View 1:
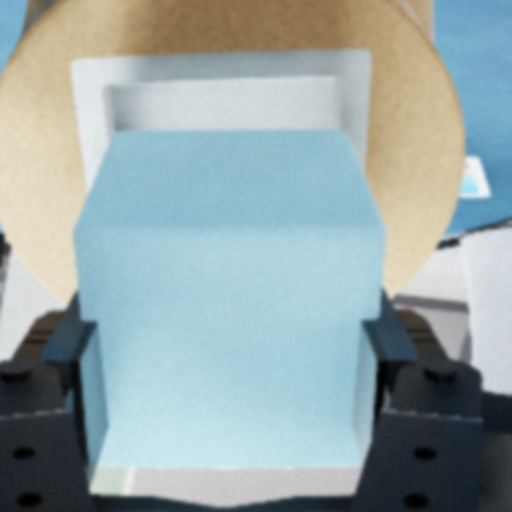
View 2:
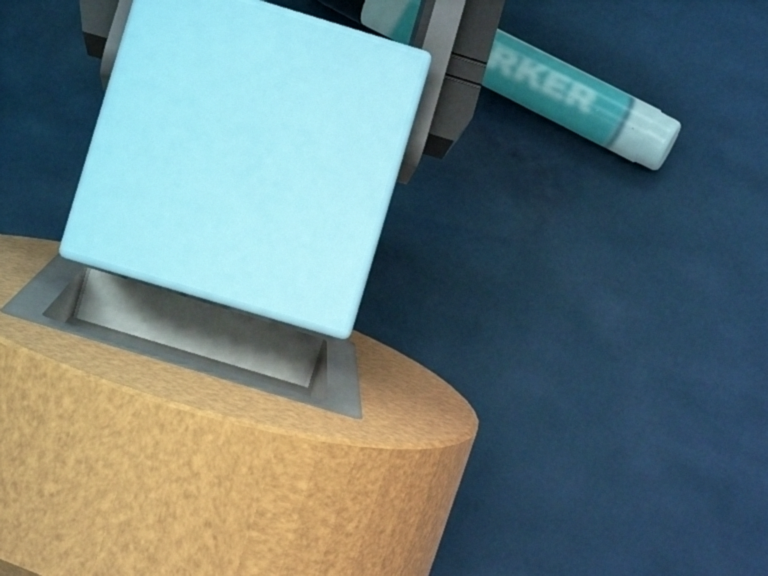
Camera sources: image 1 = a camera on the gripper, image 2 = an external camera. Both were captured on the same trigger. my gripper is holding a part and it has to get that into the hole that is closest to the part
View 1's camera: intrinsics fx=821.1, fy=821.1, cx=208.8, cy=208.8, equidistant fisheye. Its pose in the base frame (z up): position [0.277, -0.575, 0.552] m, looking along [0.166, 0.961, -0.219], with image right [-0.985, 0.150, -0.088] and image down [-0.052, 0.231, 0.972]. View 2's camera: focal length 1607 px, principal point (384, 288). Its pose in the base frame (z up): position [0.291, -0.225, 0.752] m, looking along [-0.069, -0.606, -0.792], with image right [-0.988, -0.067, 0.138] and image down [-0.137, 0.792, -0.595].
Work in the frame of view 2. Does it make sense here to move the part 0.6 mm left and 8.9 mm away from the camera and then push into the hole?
No. Tilt the part's rear end 10° towards the camera, pivoting on its leading end. Then make that move, and guide it straight in.
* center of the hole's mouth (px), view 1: (225, 181)
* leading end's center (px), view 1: (230, 234)
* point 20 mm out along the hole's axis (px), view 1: (226, 233)
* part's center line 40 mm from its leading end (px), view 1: (230, 330)
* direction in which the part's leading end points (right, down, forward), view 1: [0.02, -0.40, 0.91]
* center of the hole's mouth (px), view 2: (196, 328)
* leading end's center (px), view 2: (209, 297)
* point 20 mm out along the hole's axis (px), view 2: (227, 227)
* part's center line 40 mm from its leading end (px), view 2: (272, 84)
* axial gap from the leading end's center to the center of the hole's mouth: 8.1 mm
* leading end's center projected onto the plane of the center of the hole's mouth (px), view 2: (196, 339)
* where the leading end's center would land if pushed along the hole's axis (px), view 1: (230, 214)
